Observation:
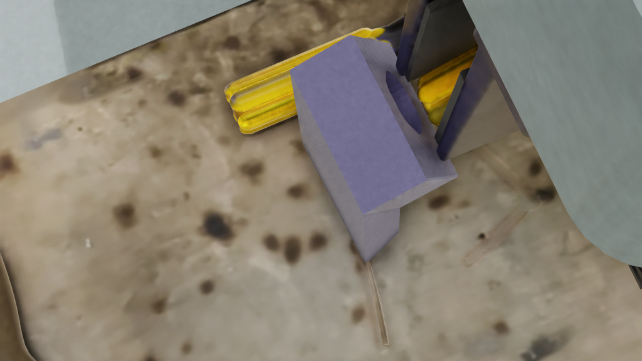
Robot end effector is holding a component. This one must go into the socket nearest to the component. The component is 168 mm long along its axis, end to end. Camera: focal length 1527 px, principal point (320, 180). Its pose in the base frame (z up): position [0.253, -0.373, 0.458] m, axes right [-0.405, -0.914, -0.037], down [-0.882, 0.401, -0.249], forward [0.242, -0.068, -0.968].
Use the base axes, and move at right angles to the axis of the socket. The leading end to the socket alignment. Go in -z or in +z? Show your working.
Move down in the image ≈ -5.0 mm, along [-0.96, -0.10, -0.25]
Move away from the camera ≈ -9.5 mm, along [0.26, -0.35, -0.90]
z: -5.0 × -0.25 + -9.5 × -0.9 = 9.8 mm
So: +z

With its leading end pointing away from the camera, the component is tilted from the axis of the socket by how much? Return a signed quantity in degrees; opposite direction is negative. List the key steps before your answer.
Leading end at (427, 110)
10 mm back along its center line: (459, 93)
If it were straight, that would be at (458, 92)
The difference has a component of 0.0 px toward the camera
At about 0.66 px/mm, that's 0.0 / 0.66 = 0.0 mm
Its tail end leans asin(0.0 / 10) = 0° that way
So: 0

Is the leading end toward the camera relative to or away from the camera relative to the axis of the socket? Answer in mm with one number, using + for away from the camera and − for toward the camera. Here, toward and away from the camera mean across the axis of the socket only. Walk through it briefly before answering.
Leading end at (427, 110), socket at (403, 102)
Gap along the axis ≈ 2.8 mm
Pushed straight in, it lands at (419, 114)
Its miss has a component of 7.4 px away from the camera
Scale that way ≈ 0.78 px/mm
Offset = 7.4 / 0.78 = 9.5 mm
So: +9.5

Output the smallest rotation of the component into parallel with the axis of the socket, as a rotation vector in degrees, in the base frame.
[0, 0, 0]

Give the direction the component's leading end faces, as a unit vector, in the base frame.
[0.01, 0.93, -0.36]
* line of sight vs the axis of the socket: 78°
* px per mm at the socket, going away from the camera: 0.8
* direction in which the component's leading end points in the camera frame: [-0.84, 0.46, 0.29]
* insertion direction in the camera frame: [-0.84, 0.46, 0.29]
